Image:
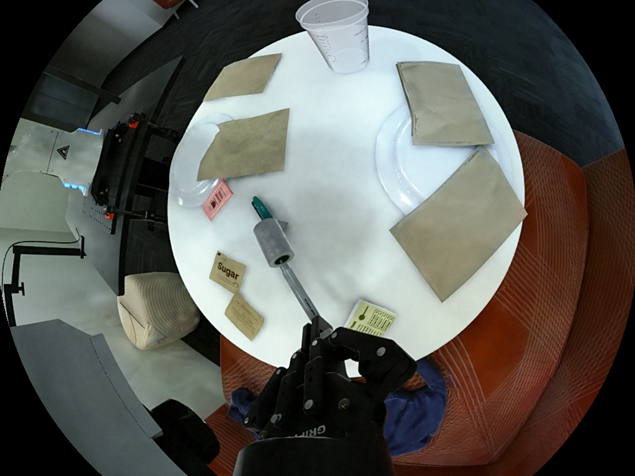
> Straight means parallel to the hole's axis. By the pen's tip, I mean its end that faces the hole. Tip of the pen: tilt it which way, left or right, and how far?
3° to the right
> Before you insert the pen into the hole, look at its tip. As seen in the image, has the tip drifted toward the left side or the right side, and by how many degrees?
The left side, 3 degrees
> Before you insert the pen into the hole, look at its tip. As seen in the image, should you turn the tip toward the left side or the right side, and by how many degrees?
The right side, 3 degrees
